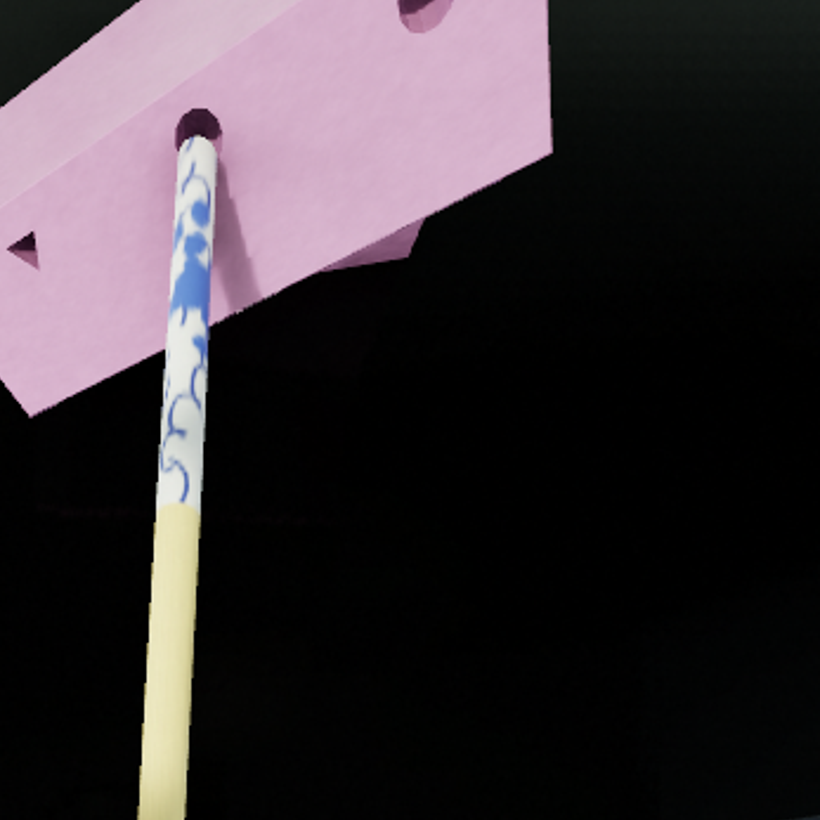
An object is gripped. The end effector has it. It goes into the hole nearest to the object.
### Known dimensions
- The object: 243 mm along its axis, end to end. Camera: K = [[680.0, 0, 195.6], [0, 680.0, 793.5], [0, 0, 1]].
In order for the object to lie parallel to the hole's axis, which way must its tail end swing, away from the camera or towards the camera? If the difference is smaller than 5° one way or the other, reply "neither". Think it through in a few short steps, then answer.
Leading end at (197, 154)
50 mm back along its center line: (185, 384)
If it were straight, that would be at (185, 321)
The difference has a component of 67.9 px away from the camera
At about 6.21 px/mm, that's 67.9 / 6.21 = 10.9 mm
Its tail end leans asin(10.9 / 50) = 13° that way, so its leading end points towards the camera
Answer: towards
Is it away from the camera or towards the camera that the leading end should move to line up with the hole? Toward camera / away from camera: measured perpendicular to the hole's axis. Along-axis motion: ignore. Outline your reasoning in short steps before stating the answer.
Leading end at (197, 154), hole at (198, 139)
Gap along the axis ≈ 0.7 mm
Pushed straight in, it lands at (198, 152)
Its miss has a component of 13.1 px away from the camera
Scale that way ≈ 6.96 px/mm
Offset = 13.1 / 6.96 = 1.9 mm
Answer: towards
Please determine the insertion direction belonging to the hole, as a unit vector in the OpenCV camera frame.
[0.04, -0.91, 0.42]
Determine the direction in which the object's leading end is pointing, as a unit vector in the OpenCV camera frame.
[0.04, -0.98, 0.21]
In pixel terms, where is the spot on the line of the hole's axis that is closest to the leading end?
(198, 141)
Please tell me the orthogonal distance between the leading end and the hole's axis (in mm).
1.9
